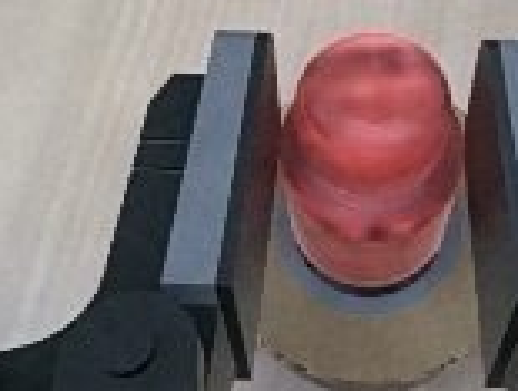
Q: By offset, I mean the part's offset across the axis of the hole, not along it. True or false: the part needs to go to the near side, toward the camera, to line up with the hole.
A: False

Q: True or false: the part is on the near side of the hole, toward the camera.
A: True

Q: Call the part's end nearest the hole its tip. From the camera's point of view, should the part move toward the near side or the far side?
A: Toward the far side.
